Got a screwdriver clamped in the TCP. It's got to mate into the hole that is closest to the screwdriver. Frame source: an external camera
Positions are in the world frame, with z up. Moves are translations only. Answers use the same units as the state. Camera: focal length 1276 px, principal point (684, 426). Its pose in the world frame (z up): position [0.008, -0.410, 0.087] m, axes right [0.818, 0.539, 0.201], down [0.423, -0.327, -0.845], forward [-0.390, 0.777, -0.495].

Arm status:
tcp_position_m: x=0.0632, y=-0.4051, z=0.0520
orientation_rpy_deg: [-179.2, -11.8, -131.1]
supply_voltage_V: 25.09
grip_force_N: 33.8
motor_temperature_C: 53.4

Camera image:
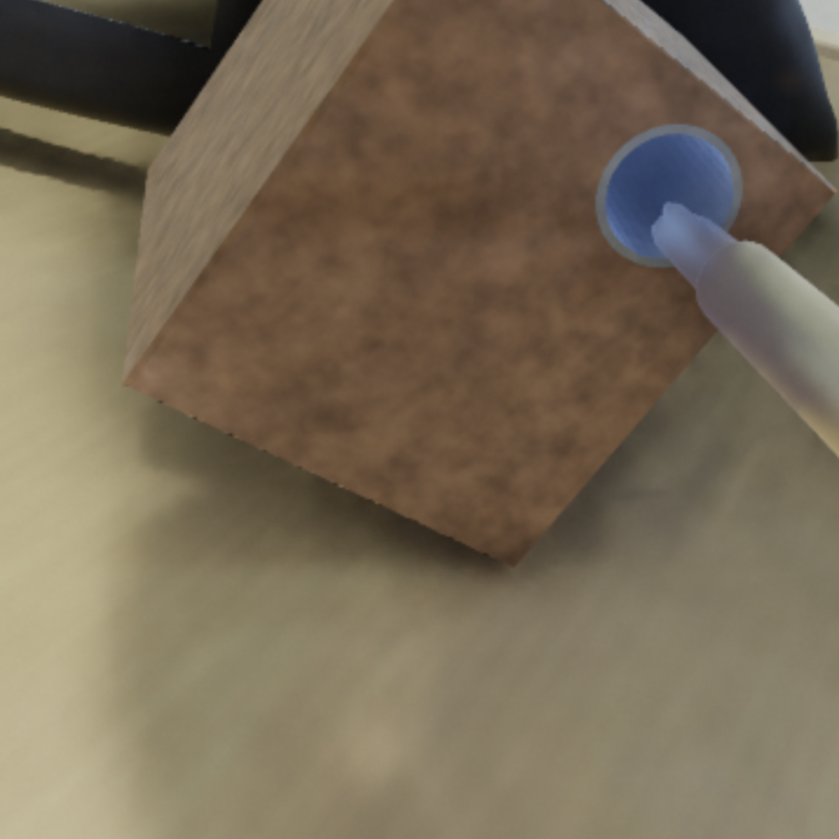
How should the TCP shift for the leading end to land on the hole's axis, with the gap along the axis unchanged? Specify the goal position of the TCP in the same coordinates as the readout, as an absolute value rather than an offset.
x=0.0635, y=-0.4048, z=0.0537
